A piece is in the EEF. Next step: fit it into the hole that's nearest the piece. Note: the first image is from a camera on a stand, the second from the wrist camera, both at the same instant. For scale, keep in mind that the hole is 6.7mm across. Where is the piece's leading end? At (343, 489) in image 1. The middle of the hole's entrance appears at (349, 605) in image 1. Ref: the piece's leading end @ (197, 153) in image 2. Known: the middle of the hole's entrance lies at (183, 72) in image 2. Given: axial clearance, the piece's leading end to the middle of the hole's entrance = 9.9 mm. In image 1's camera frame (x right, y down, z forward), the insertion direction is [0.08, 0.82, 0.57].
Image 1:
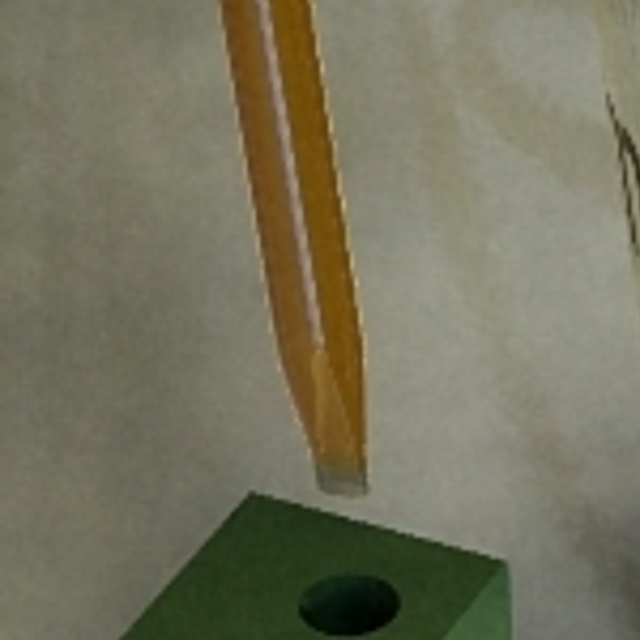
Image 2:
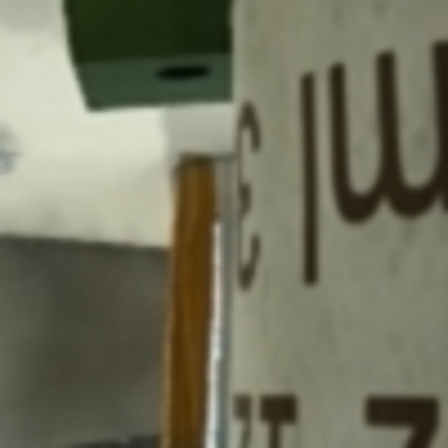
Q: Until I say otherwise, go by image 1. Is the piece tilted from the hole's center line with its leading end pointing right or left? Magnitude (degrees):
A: right, 5 degrees
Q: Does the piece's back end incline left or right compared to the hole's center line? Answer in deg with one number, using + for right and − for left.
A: -5
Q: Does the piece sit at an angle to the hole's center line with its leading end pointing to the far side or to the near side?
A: near side
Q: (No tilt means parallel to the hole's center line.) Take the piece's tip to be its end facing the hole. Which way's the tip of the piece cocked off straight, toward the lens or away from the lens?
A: Toward
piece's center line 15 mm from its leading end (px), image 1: (309, 282)
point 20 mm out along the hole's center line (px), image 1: (331, 353)
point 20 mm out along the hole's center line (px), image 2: (202, 236)
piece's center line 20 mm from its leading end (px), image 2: (192, 319)
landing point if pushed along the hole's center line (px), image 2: (187, 73)
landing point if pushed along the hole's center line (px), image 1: (351, 611)
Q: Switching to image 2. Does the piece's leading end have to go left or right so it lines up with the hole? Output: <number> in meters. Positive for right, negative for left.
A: -0.0005
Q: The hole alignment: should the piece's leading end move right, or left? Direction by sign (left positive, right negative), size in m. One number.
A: 0.0005
